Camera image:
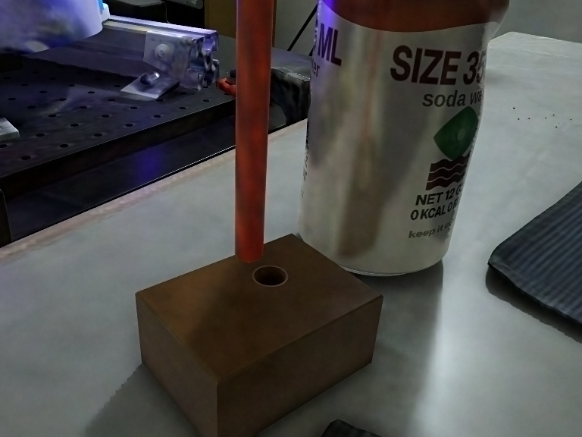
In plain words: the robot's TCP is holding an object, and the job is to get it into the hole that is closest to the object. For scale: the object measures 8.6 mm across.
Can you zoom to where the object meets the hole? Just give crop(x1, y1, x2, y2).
crop(200, 170, 330, 300)
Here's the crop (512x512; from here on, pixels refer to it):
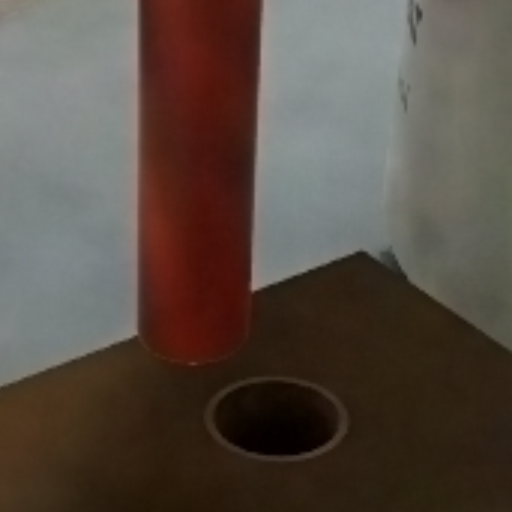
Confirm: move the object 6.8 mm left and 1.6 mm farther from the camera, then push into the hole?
No. That move goes the wrong way. Move the object 6.8 mm right and 1.6 mm farther from the camera. Then guide it straight in.
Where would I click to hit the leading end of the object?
[192, 332]
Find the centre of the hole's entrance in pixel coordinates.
[276, 417]
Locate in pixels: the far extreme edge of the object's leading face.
[194, 301]
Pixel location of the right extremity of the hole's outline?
[340, 420]
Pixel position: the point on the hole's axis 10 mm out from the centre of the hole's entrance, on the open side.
[282, 311]
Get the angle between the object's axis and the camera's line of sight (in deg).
55
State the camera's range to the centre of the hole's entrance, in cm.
17.3 cm
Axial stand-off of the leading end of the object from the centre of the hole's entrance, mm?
8.8 mm
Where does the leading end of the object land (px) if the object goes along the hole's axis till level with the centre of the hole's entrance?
[189, 426]
